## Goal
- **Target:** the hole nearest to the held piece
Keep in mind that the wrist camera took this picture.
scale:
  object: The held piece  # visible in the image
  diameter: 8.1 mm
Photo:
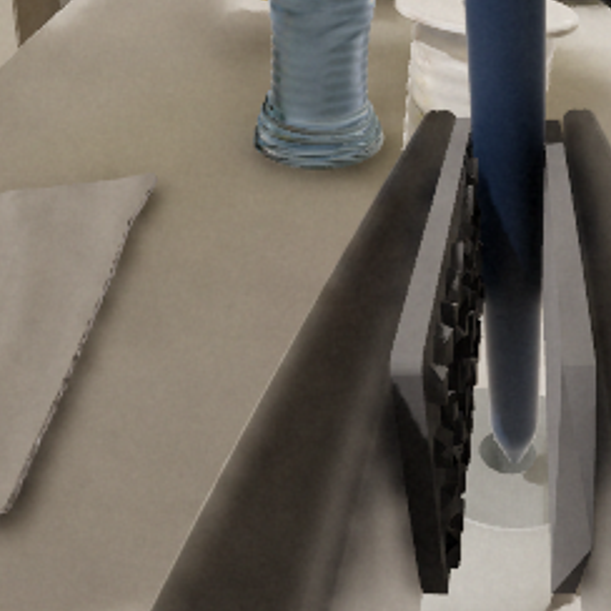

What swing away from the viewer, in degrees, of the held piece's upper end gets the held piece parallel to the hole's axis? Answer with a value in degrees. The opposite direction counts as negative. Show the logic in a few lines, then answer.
Bottom at (514,462)
50 mm back along its center line: (511,263)
If it were straight, that would be at (567,230)
The difference has a component of 35.8 px toward the viewer
At about 4.06 px/mm, that's 35.8 / 4.06 = 8.8 mm
Its upper end leans asin(8.8 / 50) = 10° that way, so its bottom points away from the viewer
Final answer: +10
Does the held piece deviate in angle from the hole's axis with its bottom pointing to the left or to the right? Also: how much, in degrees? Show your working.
Bottom at (514,462)
50 mm back along its center line: (511,263)
If it were straight, that would be at (567,230)
The difference has a component of 46.8 px to the left
At about 7.5 px/mm, that's 46.8 / 7.5 = 6.2 mm
Its upper end leans asin(6.2 / 50) = 7° that way, so its bottom points to the right
Final answer: 7 deg right
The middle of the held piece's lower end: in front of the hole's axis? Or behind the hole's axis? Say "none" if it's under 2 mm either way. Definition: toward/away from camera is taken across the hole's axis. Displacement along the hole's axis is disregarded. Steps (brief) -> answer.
Bottom at (514,462), hole at (507,451)
Gap along the axis ≈ 7.3 mm
Pushed straight in, it lands at (509,485)
Its miss has a component of 32.8 px toward the viewer
Scale that way ≈ 3.96 px/mm
Offset = 32.8 / 3.96 = 8.3 mm
Final answer: In front
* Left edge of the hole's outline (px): (479,445)
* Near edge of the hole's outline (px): (502,473)
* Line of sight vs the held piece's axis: 30 deg
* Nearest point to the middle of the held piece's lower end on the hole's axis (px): (513,427)
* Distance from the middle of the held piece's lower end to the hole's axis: 8.5 mm
